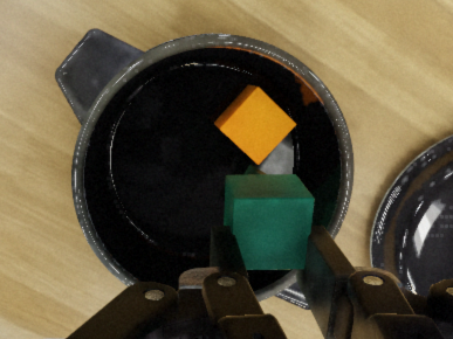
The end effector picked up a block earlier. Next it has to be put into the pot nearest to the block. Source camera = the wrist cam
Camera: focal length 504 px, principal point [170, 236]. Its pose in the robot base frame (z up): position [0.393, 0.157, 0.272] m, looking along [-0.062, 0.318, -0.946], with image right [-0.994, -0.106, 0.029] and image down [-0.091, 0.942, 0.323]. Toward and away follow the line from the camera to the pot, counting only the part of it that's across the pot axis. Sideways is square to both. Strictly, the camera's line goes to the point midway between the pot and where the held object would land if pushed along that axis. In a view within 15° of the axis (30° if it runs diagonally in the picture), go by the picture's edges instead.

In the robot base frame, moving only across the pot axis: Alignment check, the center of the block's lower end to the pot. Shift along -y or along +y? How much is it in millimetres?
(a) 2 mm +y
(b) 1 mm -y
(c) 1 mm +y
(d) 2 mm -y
a

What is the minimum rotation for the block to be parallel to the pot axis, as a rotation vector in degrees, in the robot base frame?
[5, -1, 0]

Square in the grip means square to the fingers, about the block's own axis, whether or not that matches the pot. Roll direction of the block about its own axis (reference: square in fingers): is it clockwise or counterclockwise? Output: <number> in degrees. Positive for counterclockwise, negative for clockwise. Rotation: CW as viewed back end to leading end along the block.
1

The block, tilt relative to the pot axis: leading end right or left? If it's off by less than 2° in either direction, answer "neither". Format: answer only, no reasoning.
right

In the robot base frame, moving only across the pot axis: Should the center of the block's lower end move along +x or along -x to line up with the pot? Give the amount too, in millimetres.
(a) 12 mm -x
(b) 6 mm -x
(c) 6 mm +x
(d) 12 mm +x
d

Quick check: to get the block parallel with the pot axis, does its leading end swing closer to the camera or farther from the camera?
farther

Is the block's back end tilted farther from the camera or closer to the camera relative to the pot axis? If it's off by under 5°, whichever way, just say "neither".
neither

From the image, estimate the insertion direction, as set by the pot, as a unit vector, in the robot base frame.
[0.00, 0.00, -1.00]

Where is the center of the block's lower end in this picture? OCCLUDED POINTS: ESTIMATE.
[258, 207]

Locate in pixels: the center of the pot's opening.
[214, 186]

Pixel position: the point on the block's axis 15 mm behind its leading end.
[265, 223]

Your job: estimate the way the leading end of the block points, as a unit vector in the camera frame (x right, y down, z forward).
[0.00, -0.41, 0.91]

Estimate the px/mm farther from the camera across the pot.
2.2

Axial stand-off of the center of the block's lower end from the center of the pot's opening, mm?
Hard to tell when looking along the axis: probably 18 to 41 mm. A look from the side would help.

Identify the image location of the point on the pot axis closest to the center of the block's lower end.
[225, 208]

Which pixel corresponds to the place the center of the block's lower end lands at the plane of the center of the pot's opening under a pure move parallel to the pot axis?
[242, 185]

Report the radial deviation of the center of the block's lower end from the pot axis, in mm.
12
